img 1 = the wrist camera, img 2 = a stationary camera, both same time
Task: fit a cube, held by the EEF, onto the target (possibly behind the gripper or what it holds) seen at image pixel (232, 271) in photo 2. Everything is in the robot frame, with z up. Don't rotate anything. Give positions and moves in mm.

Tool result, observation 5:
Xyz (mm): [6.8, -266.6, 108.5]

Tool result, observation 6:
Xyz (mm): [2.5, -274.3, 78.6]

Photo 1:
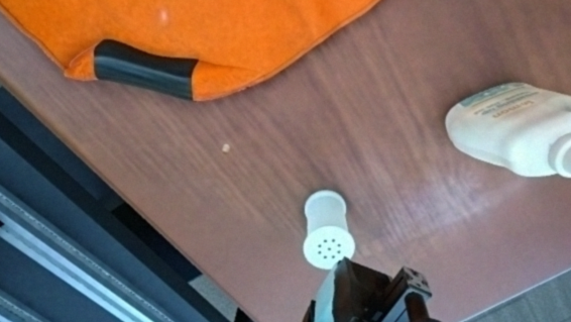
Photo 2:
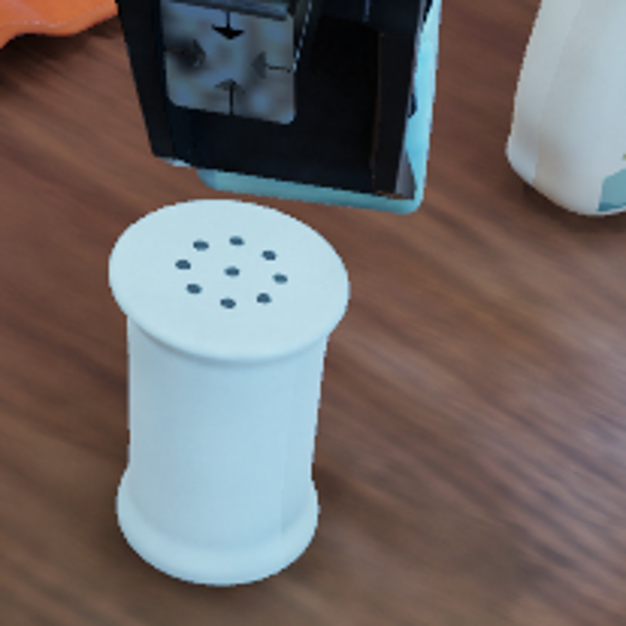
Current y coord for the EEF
-274.3 mm
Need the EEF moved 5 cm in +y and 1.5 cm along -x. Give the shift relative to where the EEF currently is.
[-15.0, 50.0, 0.0]
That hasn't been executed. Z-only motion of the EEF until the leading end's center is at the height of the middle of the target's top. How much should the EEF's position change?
[0.0, 0.0, -24.9]
